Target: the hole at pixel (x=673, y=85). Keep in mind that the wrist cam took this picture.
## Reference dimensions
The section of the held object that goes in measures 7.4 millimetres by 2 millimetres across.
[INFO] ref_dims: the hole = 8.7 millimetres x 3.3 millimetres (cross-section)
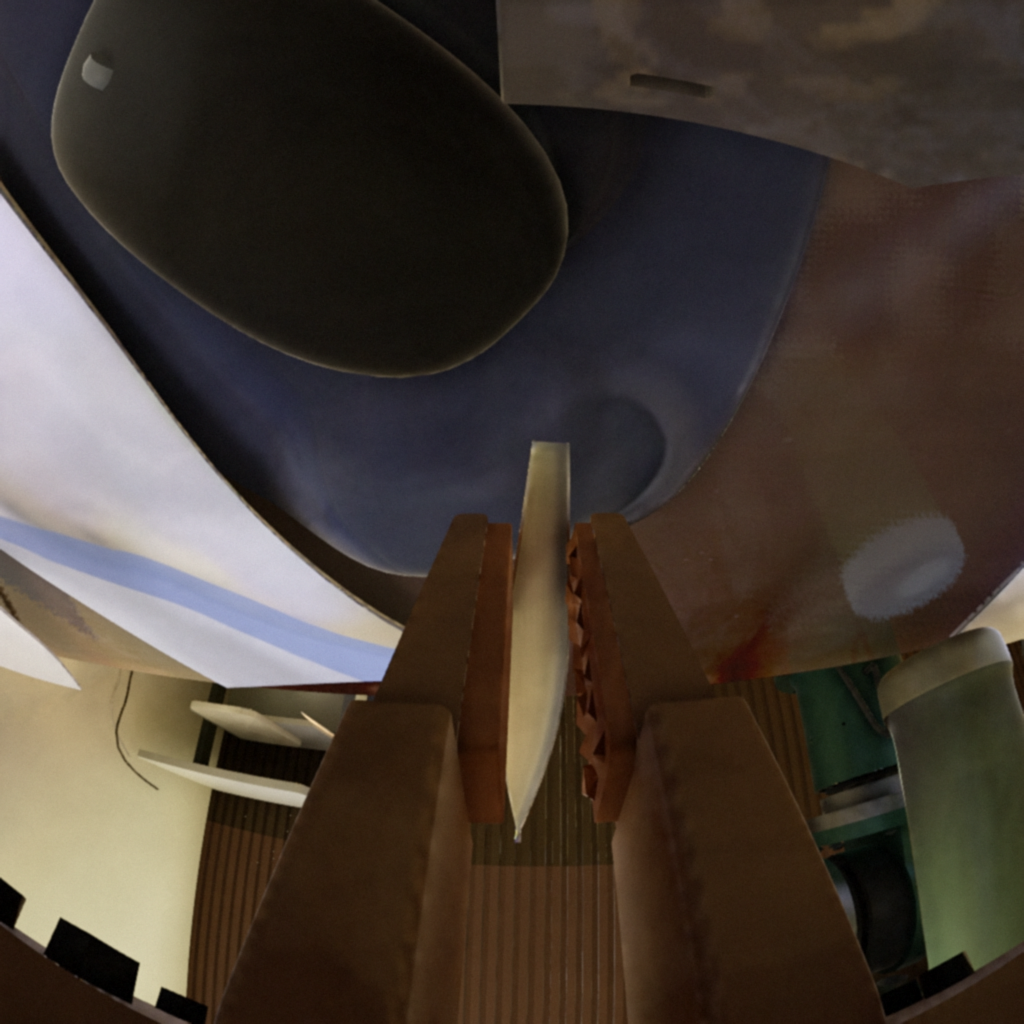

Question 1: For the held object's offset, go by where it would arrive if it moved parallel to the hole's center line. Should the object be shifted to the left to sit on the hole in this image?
No
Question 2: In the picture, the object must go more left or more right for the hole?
More right
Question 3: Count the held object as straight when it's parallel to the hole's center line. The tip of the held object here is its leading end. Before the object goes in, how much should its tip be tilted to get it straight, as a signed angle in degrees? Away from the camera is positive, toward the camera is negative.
-9.4°
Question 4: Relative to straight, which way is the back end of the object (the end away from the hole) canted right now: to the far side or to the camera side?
Camera side
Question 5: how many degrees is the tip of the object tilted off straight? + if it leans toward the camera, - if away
-9.4°
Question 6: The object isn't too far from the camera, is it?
Yes, it is.
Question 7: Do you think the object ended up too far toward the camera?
No
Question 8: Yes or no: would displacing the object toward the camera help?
Yes
